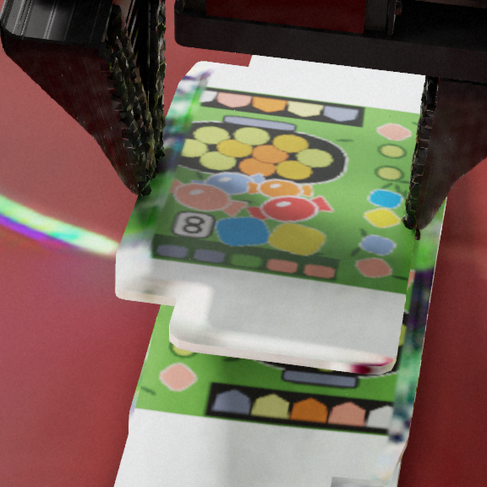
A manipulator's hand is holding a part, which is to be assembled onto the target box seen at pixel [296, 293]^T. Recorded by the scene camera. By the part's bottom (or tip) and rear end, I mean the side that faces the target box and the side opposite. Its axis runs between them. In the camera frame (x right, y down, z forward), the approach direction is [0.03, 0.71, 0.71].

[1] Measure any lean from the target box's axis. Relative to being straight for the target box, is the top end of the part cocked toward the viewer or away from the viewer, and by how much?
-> Away from the viewer, 12°
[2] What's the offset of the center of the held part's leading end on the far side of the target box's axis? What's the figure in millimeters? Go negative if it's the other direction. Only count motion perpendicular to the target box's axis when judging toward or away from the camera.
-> 6.3
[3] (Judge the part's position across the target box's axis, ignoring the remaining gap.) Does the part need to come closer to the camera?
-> Yes.
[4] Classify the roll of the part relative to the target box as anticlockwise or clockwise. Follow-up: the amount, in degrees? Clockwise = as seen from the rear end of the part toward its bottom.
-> Anticlockwise, 2°
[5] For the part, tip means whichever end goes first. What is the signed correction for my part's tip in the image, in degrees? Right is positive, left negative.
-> 6°
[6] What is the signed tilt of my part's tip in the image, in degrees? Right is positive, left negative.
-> -6°
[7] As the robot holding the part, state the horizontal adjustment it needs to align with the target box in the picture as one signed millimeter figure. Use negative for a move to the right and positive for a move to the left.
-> -1.9 mm
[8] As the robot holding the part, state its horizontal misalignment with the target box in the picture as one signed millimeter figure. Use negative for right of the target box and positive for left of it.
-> +1.9 mm
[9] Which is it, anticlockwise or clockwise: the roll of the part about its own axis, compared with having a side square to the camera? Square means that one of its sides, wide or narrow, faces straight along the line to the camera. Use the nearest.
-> Clockwise
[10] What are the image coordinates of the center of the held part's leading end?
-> (283, 189)
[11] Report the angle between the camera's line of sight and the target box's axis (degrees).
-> 44°
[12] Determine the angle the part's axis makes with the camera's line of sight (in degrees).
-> 59°
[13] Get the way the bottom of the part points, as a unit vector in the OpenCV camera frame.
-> [-0.08, 0.84, 0.53]
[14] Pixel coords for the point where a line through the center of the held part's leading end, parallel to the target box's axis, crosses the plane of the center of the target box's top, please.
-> (287, 274)
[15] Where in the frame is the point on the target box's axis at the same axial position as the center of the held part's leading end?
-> (292, 208)
